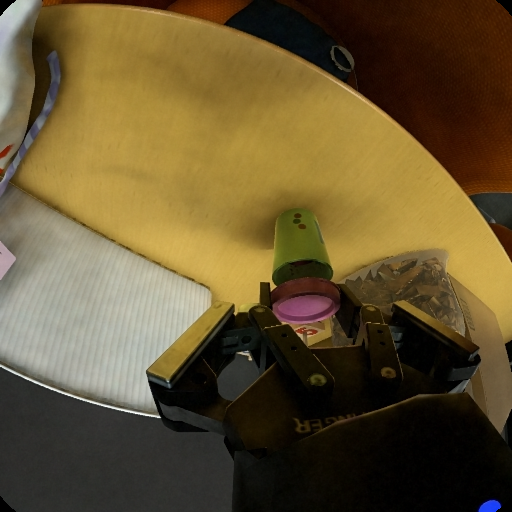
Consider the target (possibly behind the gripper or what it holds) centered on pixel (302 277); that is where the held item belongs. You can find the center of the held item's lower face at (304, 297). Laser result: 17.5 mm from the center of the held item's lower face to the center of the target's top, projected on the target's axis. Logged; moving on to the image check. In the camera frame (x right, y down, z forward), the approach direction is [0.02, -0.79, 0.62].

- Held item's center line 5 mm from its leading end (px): (305, 304)
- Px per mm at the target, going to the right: 1.4
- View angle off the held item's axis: 61°
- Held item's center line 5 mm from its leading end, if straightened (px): (305, 304)
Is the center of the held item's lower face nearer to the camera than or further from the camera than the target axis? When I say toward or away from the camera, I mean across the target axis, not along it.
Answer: Nearer
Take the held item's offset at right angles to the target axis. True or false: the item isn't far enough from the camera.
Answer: True
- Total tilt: 1°
